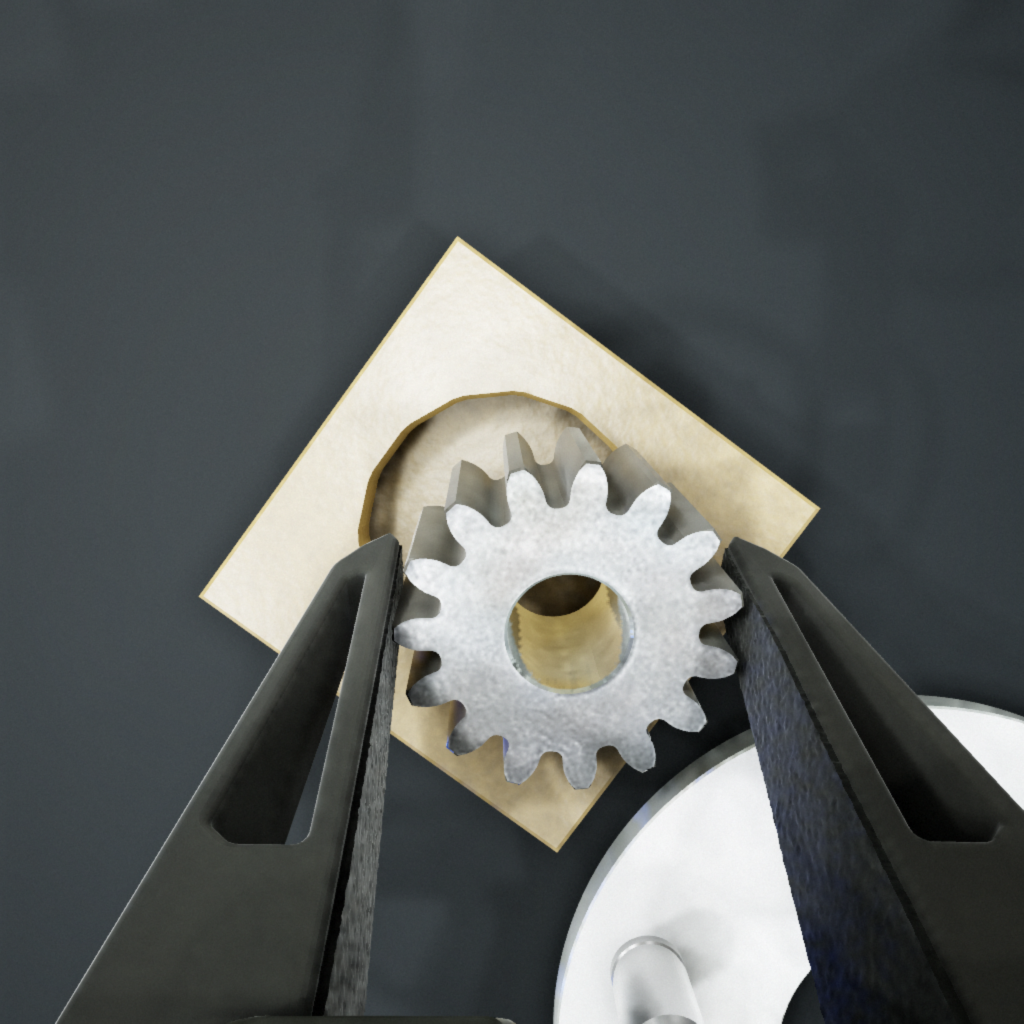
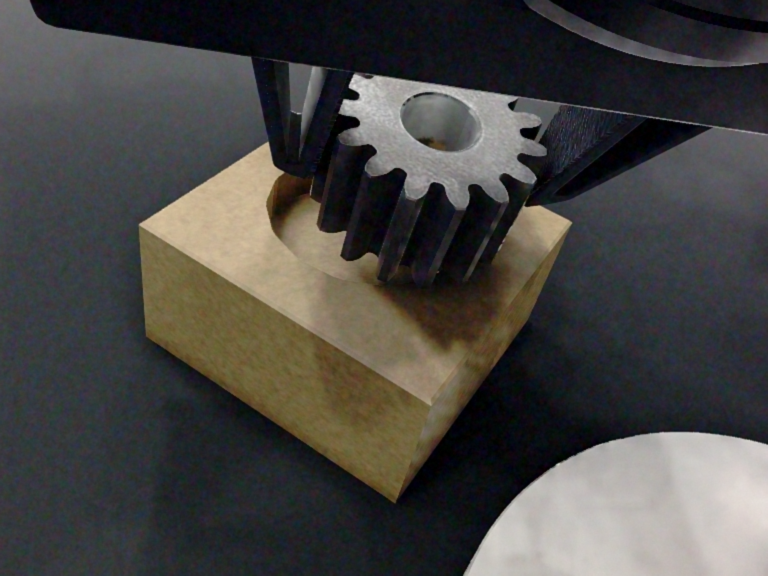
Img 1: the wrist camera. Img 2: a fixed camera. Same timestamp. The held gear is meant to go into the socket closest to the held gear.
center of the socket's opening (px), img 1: x=502, y=536
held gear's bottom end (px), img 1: x=553, y=568
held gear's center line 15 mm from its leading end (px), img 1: x=562, y=604
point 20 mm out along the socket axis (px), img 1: x=501, y=551
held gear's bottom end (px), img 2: x=409, y=207
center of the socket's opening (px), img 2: x=368, y=213
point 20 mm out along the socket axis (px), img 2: x=383, y=137
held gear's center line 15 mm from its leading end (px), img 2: x=426, y=158
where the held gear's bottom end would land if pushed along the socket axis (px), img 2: x=403, y=228
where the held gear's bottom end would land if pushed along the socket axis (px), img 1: x=551, y=562

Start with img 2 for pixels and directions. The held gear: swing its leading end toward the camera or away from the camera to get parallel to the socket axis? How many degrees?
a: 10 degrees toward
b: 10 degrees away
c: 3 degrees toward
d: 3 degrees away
a

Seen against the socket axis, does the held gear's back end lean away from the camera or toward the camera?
toward

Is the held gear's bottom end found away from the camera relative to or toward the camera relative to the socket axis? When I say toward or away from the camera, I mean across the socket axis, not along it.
toward

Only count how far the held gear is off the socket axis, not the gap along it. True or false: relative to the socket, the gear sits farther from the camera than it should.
False

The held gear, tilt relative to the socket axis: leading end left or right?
left

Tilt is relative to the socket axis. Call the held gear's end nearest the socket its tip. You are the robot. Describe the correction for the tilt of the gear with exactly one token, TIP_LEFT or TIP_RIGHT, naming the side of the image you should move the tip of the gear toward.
TIP_RIGHT

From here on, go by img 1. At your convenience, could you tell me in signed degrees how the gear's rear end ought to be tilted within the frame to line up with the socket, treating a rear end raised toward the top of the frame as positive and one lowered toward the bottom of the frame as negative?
+10°

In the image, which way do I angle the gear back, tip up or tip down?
Tip down

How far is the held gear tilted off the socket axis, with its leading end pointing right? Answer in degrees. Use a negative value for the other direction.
-1
